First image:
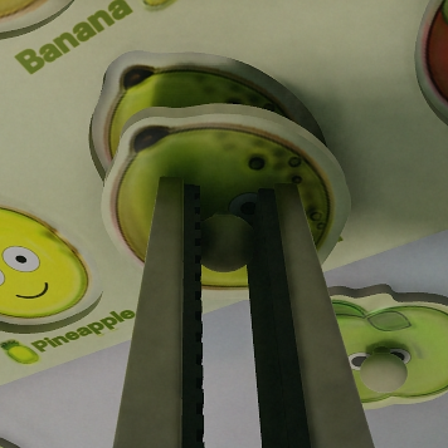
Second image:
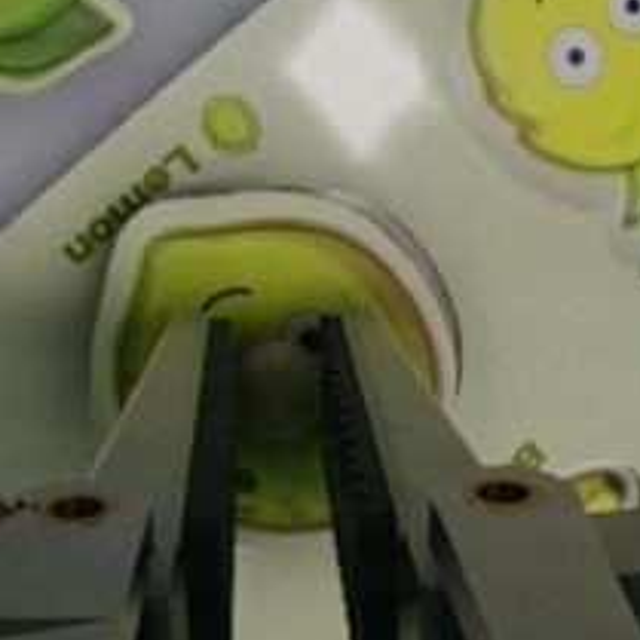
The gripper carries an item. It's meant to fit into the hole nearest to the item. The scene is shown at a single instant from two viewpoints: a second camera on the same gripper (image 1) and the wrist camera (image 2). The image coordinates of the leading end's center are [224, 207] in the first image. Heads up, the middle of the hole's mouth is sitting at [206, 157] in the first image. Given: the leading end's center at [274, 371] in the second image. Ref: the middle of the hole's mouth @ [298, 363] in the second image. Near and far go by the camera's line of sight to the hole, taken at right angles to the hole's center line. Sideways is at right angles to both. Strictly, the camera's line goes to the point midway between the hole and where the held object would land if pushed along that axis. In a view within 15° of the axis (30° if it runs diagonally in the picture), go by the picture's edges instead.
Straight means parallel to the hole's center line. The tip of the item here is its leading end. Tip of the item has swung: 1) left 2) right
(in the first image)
1
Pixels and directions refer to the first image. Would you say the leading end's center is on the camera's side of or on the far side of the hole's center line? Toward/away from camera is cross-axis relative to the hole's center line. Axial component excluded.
far side
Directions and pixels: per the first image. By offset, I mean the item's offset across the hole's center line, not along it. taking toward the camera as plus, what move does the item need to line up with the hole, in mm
+2.1 mm
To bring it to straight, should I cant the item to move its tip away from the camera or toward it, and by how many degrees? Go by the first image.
Tip toward the camera, 1.7°
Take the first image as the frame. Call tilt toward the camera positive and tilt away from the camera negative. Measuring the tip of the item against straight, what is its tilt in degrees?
-1.7°
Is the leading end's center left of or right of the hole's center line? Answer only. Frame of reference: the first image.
right
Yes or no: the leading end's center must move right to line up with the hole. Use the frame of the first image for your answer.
no
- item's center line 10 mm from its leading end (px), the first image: [225, 241]
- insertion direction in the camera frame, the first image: [0.08, -0.69, 0.71]
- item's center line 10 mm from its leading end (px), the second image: [276, 393]
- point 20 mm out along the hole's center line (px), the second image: [321, 399]
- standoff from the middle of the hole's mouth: 0.0125 m
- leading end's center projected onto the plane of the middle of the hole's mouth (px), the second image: [263, 351]
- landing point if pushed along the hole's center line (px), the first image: [228, 168]
